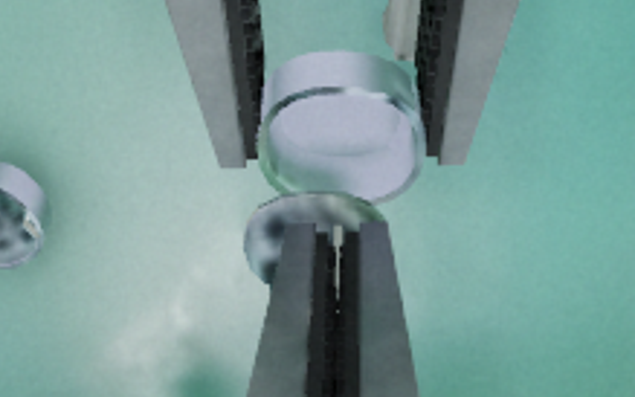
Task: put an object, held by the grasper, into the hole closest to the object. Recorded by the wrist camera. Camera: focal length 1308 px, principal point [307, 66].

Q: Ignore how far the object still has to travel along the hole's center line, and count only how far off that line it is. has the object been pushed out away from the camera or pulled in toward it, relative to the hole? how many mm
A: pushed out away from the camera, 16 mm
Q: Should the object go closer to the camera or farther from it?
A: Closer
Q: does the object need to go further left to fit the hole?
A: no
